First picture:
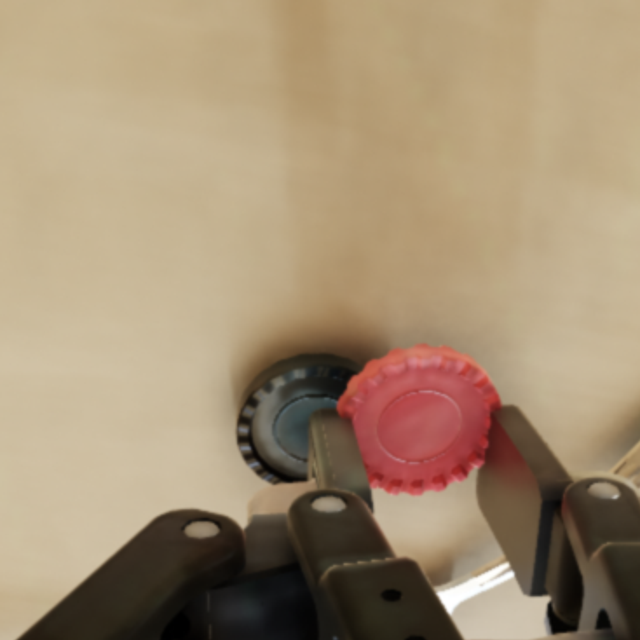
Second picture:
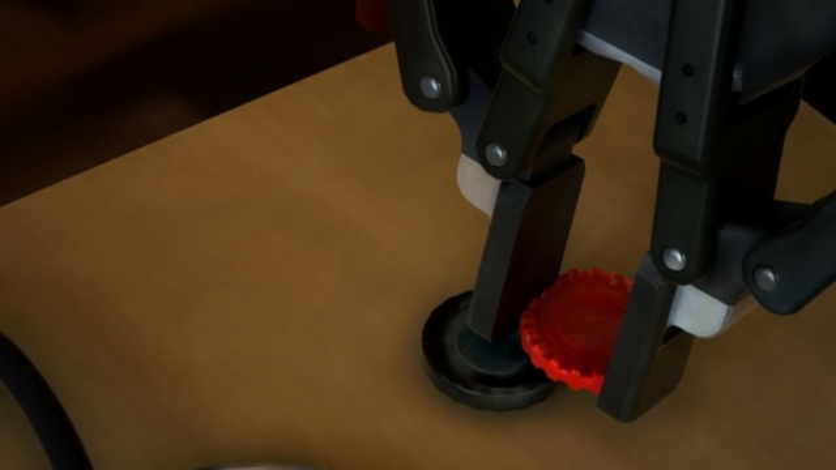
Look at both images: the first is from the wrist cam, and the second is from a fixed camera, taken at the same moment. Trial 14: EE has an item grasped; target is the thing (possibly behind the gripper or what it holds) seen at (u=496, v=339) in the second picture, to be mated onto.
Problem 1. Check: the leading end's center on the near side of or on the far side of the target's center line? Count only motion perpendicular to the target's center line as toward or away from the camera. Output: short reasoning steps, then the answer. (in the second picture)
The second picture: leading end at (594, 338), target at (496, 339)
The first picture: leading end at (416, 415), target at (315, 433)
Let g be the gap along the axis, d the offset away from the second picture's camera, and s the offset to the right in the second picture
s ≈ 20.6 mm
In the second picture it looks 3.0 mm out along the axis: 0.69 g + 0.72 d - 0.03 s = 3.0
In the first picture it looks -0.6 mm out along the axis: 0.58 g - 0.75 d - 0.32 s = -0.6
Solving: g = 7.5 mm, d = -2.2 mm
So: near side
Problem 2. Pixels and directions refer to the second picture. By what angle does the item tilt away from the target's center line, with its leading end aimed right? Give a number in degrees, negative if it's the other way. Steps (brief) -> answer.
Leading end at (594, 338)
10 mm back along its center line: (601, 305)
If it were straight, that would be at (600, 304)
The difference has a component of 0.5 px right
At about 4.88 px/mm, that's 0.5 / 4.88 = 0.1 mm
Its rear end leans asin(0.1 / 10) = 1° that way, so its leading end points left
So: -1
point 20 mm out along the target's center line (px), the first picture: (324, 495)
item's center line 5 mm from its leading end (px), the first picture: (421, 429)
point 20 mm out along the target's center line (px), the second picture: (504, 273)
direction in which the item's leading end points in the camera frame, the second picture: [-0.07, 0.72, 0.69]
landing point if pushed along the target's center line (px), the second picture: (590, 362)
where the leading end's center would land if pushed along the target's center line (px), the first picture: (409, 394)
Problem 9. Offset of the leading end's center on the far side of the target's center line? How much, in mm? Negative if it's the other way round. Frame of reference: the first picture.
-4.1
